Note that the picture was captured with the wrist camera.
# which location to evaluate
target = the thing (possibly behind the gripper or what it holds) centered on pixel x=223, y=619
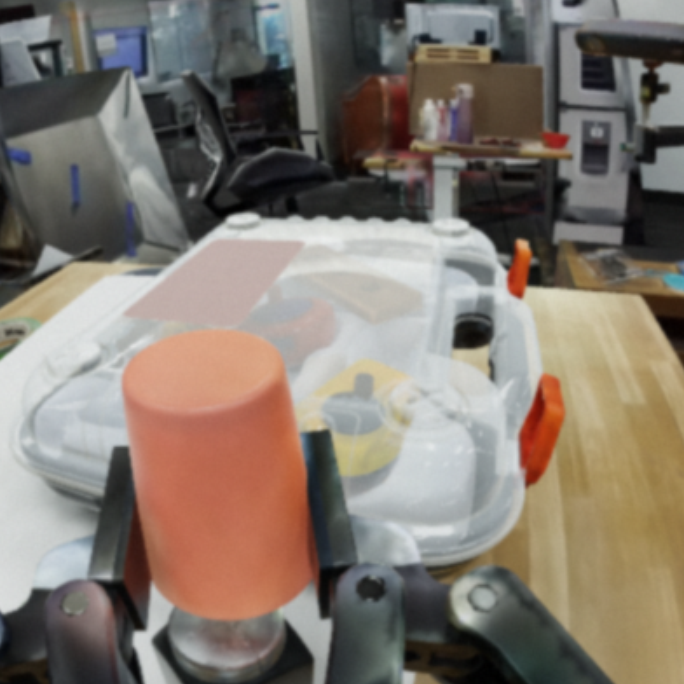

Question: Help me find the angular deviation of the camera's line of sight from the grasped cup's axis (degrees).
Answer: 41°
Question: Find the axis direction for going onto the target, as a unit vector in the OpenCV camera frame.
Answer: [0.11, 0.91, 0.39]
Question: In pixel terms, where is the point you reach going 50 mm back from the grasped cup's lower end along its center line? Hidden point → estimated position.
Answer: [202, 373]
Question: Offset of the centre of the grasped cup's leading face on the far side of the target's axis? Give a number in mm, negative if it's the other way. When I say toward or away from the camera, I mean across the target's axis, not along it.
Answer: 2.7
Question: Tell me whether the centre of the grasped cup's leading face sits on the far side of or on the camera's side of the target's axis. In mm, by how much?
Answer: Far side, 2.7 mm
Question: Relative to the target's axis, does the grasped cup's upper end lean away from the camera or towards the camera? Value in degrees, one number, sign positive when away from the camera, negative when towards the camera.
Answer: 0
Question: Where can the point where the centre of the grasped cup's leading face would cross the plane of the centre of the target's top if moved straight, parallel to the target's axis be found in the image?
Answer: [240, 609]
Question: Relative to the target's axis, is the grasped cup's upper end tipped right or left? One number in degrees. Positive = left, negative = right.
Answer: 1
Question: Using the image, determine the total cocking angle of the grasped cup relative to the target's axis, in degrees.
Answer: 1°
